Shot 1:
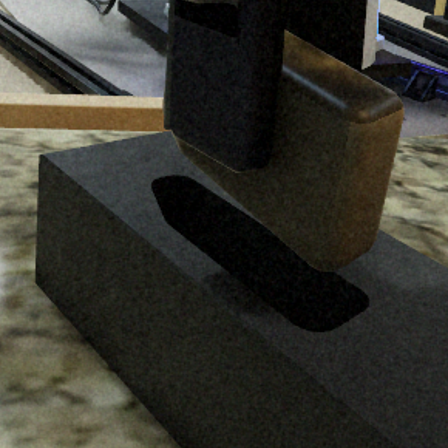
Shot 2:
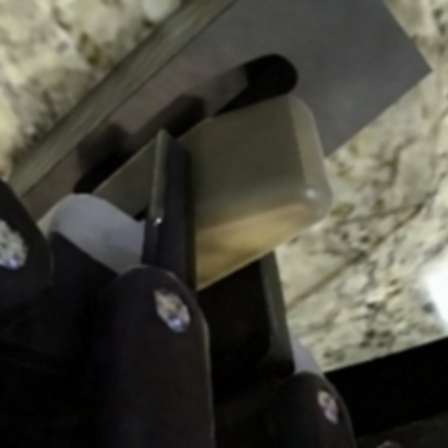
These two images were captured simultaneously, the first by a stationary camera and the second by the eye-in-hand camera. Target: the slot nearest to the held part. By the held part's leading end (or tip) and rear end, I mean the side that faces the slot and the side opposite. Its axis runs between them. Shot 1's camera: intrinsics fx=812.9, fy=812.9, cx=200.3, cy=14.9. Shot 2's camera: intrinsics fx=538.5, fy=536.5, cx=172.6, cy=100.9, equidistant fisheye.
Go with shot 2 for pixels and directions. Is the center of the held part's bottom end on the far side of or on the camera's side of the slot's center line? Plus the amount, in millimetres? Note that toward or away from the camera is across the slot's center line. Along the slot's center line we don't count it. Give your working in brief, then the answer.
Shot 2: leading end at (183, 168), slot at (179, 138)
Shot 1: leading end at (244, 182), slot at (235, 240)
Let g be the gap along the axis, d the offset away from shot 2's camera, and s the offset to the right in shot 2
s ≈ 0.6 mm
In shot 2 it looks 5.9 mm out along the axis: 0.5 g + 0.87 d = 5.9
In shot 1 it looks 9.9 mm out along the axis: 0.88 g - 0.01 d + 0.47 s = 9.9
Solving: g = 10.9 mm, d = 0.5 mm
Answer: 0.5 mm to the far side

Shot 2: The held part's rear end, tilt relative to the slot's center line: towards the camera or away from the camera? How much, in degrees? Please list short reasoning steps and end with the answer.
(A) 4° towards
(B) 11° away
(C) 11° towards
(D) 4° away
If it were straight, the held part would be seen about 33° from end-on
It's seen about 37° from end-on
Its rear end leans 37 - 33 = 4° away from the camera, so its leading end points towards the camera
Answer: D

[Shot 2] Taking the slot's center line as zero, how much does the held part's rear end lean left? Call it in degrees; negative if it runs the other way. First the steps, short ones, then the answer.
Leading end at (183, 168)
10 mm back along its center line: (178, 201)
If it were straight, that would be at (184, 199)
The difference has a component of 6.0 px left
At about 5.55 px/mm, that's 6.0 / 5.55 = 1.1 mm
Its rear end leans asin(1.1 / 10) = 6° that way, so its leading end points right
Answer: +6
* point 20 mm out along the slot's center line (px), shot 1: (245, 134)
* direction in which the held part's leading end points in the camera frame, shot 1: [-0.13, 0.94, 0.33]
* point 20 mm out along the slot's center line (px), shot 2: (181, 193)
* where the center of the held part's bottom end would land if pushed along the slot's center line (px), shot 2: (182, 140)
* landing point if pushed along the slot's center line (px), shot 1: (238, 238)

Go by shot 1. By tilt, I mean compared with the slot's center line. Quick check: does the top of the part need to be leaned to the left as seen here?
Yes.
